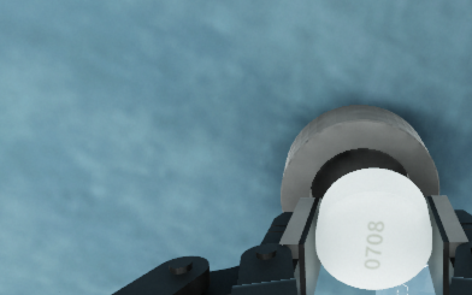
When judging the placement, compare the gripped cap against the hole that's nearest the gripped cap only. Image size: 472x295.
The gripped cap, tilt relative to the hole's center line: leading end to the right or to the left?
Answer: Right
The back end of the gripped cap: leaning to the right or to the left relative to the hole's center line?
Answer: Left
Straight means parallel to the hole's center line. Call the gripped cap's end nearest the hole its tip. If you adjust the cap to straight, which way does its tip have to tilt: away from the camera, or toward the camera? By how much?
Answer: Away from the camera, 5 degrees
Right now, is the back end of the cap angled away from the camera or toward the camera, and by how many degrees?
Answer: Away from the camera, 5 degrees
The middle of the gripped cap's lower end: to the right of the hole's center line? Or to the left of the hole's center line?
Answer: Right
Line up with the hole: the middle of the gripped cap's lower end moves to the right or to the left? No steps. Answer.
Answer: Left
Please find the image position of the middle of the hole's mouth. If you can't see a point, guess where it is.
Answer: [361, 196]
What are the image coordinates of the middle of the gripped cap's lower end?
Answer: [373, 213]
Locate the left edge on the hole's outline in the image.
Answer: [310, 206]
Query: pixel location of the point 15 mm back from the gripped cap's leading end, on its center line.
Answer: [374, 242]
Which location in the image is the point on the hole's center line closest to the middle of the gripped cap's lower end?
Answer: [364, 214]
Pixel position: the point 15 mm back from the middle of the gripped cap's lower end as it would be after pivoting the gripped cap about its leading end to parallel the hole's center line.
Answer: [378, 238]
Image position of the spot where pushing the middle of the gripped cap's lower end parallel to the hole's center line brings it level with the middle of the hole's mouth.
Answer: [369, 195]
